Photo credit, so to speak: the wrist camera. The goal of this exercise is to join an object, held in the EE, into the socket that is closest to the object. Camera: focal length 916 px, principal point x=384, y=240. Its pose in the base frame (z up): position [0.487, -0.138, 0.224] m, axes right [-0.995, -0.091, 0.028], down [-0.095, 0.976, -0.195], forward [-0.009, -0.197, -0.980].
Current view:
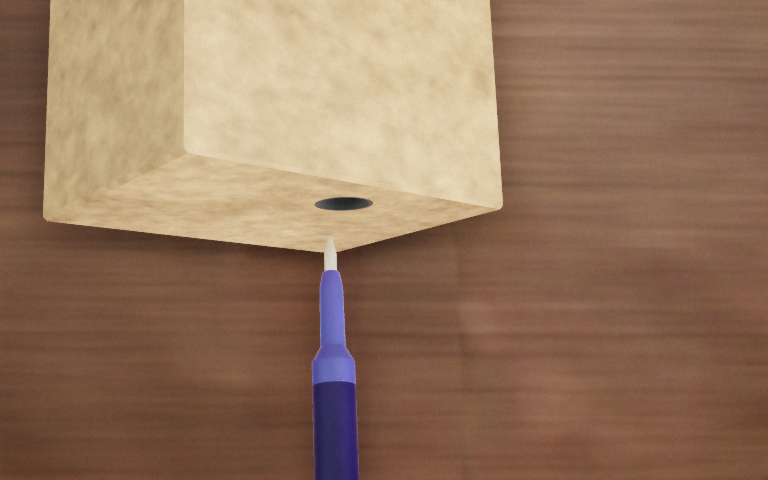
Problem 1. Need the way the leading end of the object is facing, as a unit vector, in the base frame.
[0.13, -0.97, -0.19]
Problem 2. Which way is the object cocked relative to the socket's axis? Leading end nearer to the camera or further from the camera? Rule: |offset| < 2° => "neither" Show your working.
If it were straight, the object would be seen about 78° from end-on
It's seen about 68° from end-on
Its rear end leans 78 - 68 = 10° nearer to the camera, so its leading end points further from the camera
Final answer: Further
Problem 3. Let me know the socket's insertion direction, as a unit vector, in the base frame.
[0.13, -0.99, 0.00]
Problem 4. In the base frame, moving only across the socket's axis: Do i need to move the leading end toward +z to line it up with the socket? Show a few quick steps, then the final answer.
Move to the right ≈ 2.0 mm, along [-0.99, -0.13, -0.02]
Move further from the camera ≈ 2.7 mm, along [0.02, 0.00, -1.00]
z: 2.0 × -0.02 + 2.7 × -1.0 = -2.7 mm
Final answer: No
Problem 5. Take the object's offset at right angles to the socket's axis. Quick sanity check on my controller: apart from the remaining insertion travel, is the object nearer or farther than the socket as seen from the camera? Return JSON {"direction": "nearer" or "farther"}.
{"direction": "nearer"}
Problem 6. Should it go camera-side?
No.
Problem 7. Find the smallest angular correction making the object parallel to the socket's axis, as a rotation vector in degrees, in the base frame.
[-11, -1, 0]
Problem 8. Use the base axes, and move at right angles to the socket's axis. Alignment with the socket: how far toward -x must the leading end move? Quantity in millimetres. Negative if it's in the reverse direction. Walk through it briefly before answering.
Move to the right ≈ 2.0 mm, along [-0.99, -0.13, -0.02]
Move further from the camera ≈ 2.7 mm, along [0.02, 0.00, -1.00]
x: 2.0 × -0.99 + 2.7 × 0.02 = -1.9 mm
Final answer: 1.9
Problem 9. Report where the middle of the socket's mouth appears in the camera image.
x=343, y=204
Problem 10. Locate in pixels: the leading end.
x=329, y=236
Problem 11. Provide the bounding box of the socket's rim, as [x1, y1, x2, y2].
[317, 197, 370, 210]
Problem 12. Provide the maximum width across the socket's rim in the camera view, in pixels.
53 px
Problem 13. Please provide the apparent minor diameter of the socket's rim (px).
12 px
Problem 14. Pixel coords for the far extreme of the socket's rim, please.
x=343, y=210
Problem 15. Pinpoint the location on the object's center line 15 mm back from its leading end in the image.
x=332, y=347
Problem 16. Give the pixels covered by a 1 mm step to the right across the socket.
7.4
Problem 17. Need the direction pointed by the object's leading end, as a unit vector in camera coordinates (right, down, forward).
[-0.05, -0.93, 0.38]
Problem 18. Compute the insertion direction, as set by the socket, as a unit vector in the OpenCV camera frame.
[-0.04, -0.98, 0.19]
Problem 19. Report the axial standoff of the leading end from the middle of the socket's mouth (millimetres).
5.0 mm
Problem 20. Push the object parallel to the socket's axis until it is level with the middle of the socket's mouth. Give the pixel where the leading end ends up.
x=328, y=199
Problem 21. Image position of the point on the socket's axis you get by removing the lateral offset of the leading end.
x=345, y=240
